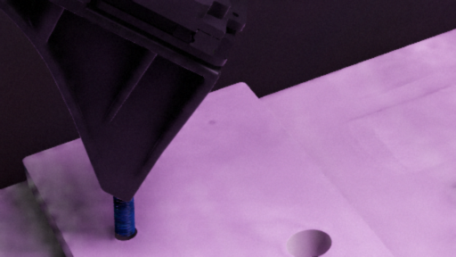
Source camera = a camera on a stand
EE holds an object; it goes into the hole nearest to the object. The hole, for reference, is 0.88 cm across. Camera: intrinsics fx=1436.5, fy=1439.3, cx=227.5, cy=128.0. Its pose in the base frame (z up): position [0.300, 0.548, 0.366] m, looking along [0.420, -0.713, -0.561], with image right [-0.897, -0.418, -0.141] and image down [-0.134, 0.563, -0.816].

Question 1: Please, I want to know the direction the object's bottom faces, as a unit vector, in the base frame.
[0.09, 0.14, -0.99]
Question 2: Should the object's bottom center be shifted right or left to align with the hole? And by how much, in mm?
0.2 mm right
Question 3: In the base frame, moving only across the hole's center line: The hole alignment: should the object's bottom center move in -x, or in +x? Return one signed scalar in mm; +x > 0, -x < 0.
-0.2
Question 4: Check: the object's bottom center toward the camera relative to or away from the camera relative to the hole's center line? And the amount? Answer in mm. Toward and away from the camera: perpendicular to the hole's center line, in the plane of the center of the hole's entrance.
0.2 mm away
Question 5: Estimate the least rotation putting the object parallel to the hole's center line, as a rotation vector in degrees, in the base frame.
[-8, 5, 0]
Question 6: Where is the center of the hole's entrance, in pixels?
(125, 233)
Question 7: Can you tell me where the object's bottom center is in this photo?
(125, 231)
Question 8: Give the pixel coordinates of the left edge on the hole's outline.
(114, 235)
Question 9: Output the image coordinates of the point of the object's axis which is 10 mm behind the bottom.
(124, 209)
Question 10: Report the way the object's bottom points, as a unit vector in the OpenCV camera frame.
[0.00, 0.87, 0.49]
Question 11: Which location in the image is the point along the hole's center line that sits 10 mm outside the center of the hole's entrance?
(121, 213)
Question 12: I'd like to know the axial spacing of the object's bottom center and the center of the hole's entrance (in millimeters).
0.9
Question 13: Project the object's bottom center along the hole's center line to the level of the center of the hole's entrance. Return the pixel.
(125, 232)
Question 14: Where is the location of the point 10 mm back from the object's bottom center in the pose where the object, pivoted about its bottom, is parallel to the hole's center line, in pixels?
(120, 211)
